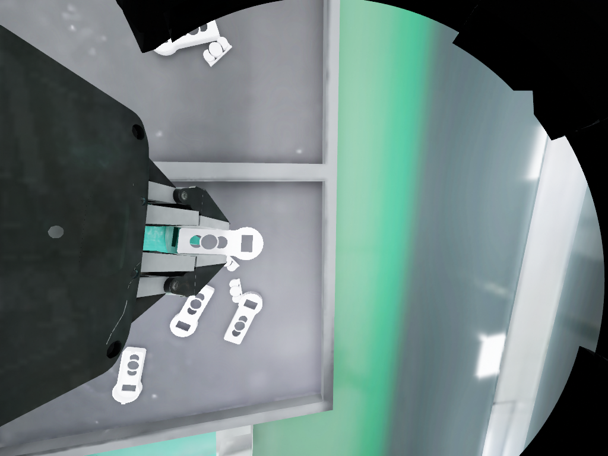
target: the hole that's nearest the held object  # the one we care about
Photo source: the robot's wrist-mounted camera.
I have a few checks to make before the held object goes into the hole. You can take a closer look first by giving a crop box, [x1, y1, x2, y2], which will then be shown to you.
[150, 180, 280, 310]
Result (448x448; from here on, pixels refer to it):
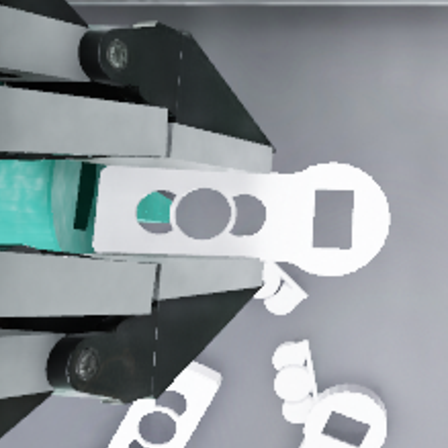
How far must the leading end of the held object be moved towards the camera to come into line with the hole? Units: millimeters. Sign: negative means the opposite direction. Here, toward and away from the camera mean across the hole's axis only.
0
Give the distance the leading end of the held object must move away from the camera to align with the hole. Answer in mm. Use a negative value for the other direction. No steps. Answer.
0
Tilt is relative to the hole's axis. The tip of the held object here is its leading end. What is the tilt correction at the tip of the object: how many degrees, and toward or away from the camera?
5.7° away from the camera
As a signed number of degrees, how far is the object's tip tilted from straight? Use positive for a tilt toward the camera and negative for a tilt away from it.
+5.7°
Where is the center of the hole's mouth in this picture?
[87, 183]
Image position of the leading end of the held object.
[101, 211]
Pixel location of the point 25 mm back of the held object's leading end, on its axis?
[231, 216]
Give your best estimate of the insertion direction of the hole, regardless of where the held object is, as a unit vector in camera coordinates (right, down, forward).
[-0.98, -0.06, -0.17]
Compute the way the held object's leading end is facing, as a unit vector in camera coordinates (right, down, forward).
[-0.96, -0.06, -0.26]
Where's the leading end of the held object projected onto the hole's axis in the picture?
[104, 184]
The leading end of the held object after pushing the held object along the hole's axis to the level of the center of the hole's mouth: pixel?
[84, 210]
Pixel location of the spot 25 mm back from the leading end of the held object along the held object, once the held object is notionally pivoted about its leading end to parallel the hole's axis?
[229, 217]
